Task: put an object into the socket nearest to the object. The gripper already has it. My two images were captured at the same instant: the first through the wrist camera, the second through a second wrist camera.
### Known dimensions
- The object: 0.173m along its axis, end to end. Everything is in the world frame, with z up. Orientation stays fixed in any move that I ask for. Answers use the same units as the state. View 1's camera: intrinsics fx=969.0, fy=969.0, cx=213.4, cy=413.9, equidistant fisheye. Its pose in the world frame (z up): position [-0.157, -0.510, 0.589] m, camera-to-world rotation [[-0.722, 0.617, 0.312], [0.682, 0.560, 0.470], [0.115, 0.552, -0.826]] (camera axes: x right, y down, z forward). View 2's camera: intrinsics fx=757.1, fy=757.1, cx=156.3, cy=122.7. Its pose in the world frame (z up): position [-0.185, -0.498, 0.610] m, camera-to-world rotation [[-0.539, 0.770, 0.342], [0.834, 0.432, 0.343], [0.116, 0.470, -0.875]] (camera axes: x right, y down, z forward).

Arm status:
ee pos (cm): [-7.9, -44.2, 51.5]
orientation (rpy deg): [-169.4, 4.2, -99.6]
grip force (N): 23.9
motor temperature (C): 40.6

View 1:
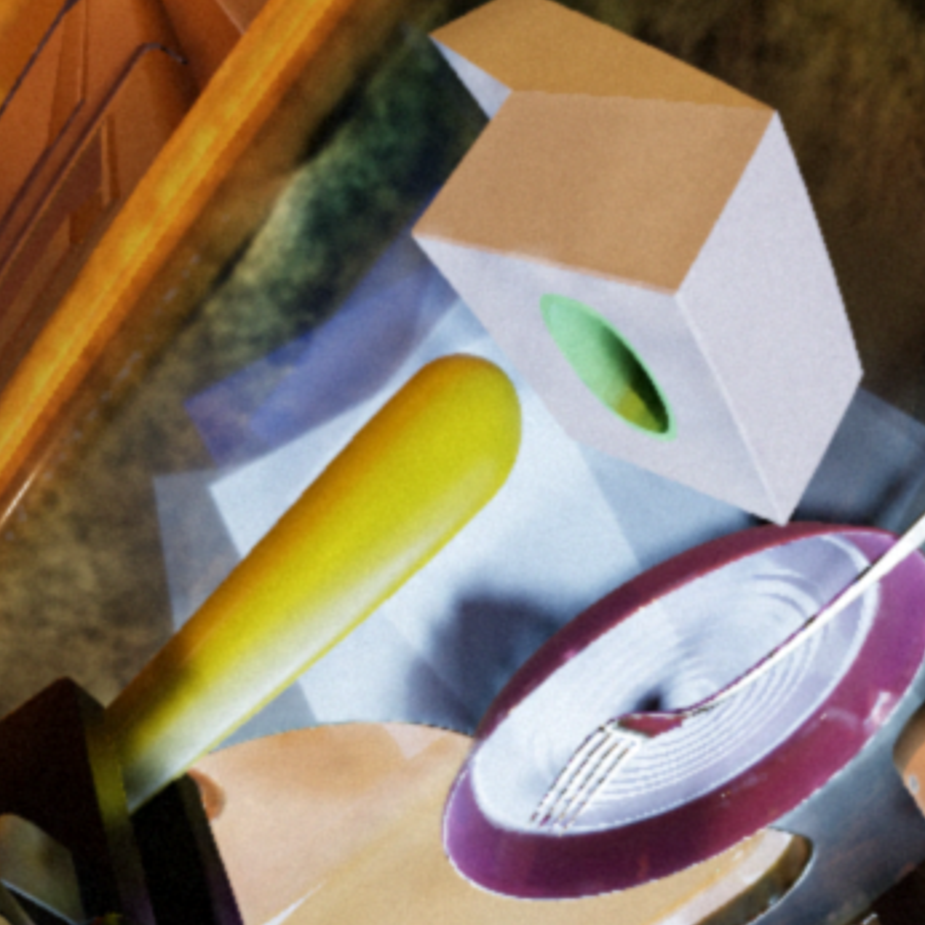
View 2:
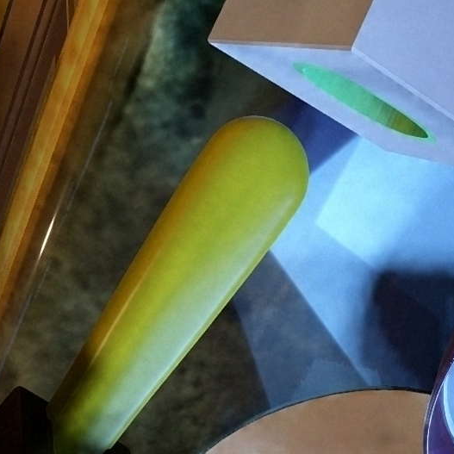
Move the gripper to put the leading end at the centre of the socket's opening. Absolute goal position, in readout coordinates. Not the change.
[-9.0, -43.2, 51.6]

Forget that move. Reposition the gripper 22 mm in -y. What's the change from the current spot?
[0.0, -2.2, 0.0]
